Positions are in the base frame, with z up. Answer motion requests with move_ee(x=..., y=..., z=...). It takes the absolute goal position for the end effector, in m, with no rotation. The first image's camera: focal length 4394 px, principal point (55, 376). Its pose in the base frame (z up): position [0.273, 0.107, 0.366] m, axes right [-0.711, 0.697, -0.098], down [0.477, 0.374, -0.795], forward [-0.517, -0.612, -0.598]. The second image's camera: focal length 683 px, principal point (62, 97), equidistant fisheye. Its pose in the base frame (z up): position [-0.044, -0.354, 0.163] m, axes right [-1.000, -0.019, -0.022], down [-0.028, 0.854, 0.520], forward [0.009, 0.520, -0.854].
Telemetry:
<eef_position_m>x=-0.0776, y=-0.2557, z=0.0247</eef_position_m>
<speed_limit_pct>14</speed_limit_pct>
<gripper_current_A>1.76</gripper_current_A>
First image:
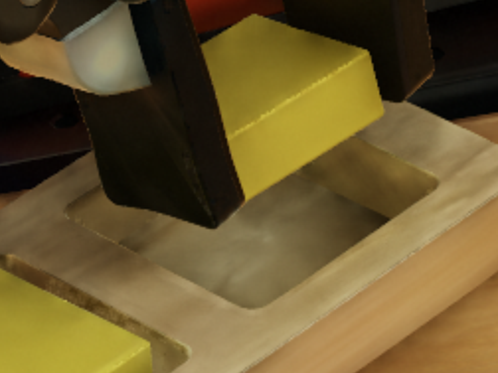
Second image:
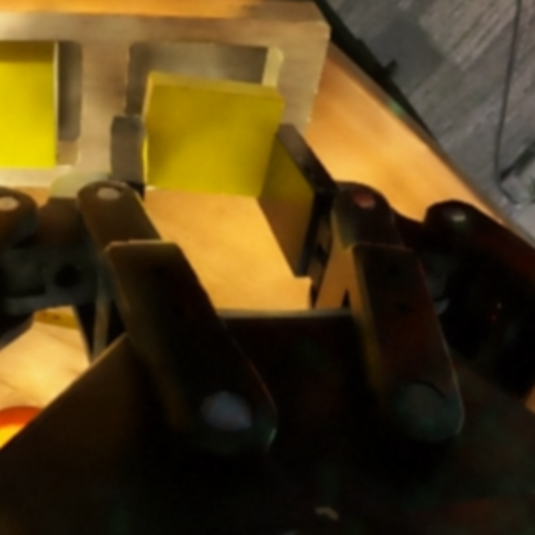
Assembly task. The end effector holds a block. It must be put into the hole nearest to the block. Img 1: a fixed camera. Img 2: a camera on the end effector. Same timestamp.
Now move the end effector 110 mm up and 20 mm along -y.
move_ee(x=-0.0776, y=-0.2757, z=0.1347)
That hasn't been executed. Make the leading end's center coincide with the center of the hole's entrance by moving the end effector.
move_ee(x=-0.0779, y=-0.2555, z=0.0159)
